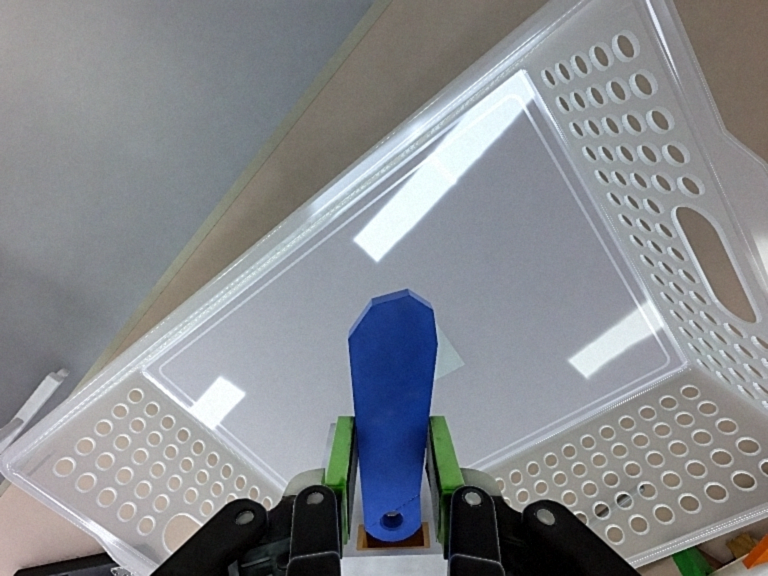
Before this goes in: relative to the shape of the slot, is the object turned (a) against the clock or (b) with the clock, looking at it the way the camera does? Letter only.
a
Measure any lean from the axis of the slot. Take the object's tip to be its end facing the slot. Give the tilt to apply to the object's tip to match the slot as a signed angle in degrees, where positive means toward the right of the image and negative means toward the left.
+5°
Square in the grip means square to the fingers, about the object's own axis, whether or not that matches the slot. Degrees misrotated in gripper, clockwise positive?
-2°
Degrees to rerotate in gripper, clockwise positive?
+2°
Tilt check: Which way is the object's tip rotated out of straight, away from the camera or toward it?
The tip is rotated 3° toward the camera.
